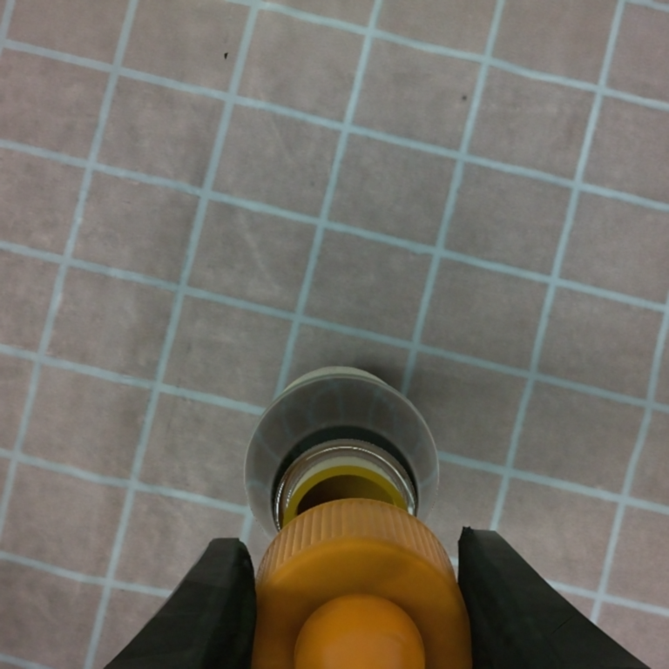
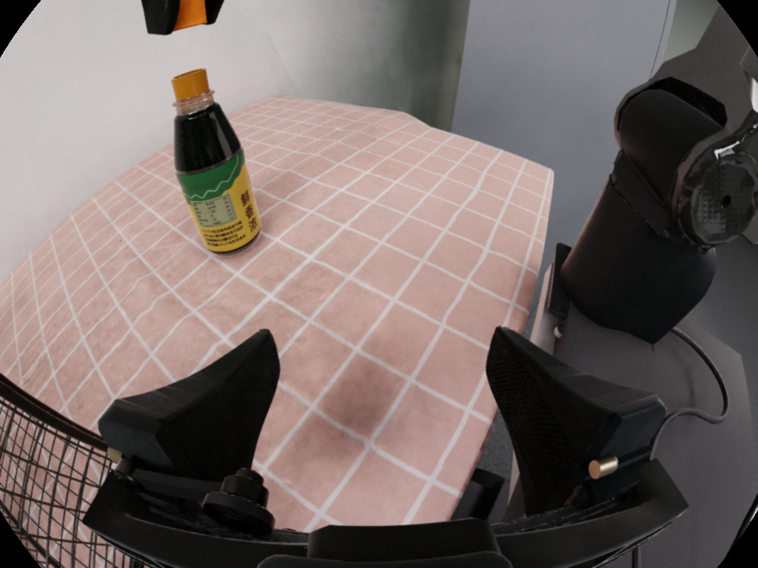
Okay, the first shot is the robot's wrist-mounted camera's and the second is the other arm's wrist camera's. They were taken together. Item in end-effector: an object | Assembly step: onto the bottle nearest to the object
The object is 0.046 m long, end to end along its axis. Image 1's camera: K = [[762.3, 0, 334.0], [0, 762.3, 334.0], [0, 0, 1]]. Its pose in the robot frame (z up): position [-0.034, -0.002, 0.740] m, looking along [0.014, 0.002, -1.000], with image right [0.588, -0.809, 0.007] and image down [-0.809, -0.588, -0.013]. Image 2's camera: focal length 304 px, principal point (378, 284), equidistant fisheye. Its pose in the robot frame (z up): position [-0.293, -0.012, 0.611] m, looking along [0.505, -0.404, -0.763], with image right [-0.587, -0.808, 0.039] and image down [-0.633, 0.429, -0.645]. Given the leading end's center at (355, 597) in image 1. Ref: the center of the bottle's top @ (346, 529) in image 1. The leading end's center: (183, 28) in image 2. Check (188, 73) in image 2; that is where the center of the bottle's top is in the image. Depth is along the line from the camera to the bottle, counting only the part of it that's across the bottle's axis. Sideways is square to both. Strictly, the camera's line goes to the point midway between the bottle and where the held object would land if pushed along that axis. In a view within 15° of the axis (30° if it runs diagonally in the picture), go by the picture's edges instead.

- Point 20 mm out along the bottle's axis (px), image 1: (349, 558)
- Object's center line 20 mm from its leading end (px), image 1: (360, 659)
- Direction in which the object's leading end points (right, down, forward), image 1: [-0.01, -0.04, 1.00]
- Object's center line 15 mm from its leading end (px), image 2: (182, 7)
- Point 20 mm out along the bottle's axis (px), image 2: (183, 46)
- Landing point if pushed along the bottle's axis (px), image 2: (190, 72)
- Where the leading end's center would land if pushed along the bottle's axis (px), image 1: (349, 542)

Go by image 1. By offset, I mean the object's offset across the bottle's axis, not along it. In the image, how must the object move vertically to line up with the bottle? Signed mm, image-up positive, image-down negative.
+2.5 mm

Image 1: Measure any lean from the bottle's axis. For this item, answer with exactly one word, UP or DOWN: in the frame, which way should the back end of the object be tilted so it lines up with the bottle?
UP

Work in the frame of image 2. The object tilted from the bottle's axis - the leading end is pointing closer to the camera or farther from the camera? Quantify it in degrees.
Farther, 2°

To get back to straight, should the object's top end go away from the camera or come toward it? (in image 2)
Away

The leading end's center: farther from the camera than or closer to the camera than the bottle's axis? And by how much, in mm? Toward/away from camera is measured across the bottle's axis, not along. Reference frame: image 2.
Closer, 1.5 mm

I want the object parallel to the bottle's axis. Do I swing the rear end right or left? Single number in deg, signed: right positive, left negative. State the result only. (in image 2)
-2

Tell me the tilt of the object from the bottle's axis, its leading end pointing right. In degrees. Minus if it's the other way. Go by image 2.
-2
